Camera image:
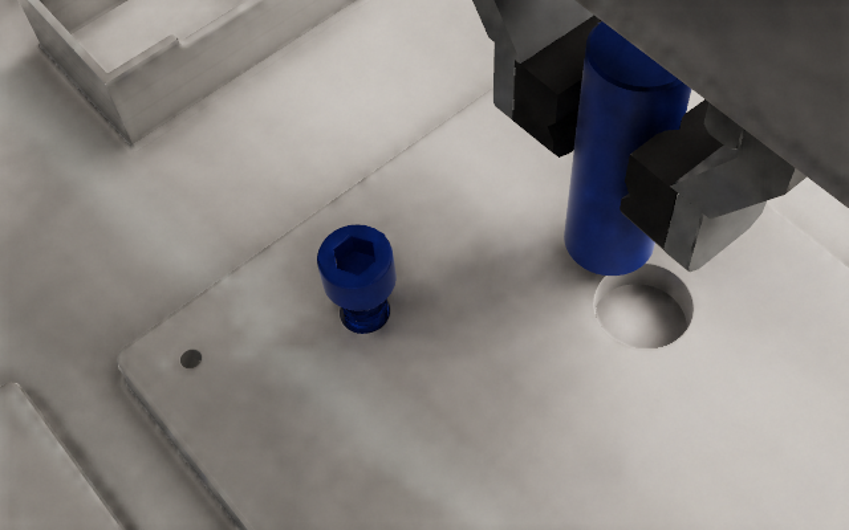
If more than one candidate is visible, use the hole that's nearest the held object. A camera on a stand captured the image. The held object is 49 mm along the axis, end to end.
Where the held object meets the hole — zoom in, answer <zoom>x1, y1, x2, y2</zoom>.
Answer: <zoom>339, 0, 849, 510</zoom>
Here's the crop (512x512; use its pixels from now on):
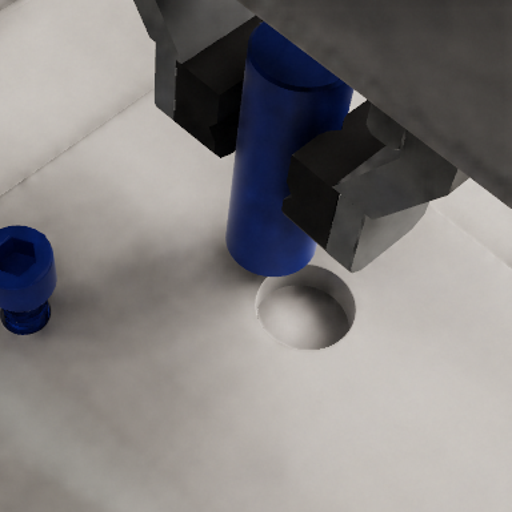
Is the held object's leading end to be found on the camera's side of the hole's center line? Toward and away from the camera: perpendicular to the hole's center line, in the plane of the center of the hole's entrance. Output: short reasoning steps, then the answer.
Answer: Bottom at (270,240), hole at (305,305)
Gap along the axis ≈ 4.7 mm
Pushed straight in, it lands at (268,254)
Its miss has a component of 44.6 px away from the camera
Scale that way ≈ 4.78 px/mm
Offset = 44.6 / 4.78 = 9.3 mm
Answer: No
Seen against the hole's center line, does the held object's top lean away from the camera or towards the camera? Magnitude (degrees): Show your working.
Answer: If it were straight, the held object would be seen about 33° from end-on
It's seen about 35° from end-on
Its top leans 35 - 33 = 2° away from the camera, so its bottom points towards the camera
Answer: Away, 2°
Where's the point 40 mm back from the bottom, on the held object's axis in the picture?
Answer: (297,89)
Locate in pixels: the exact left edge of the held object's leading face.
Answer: (225,232)
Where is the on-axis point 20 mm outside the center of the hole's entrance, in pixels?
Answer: (318,245)
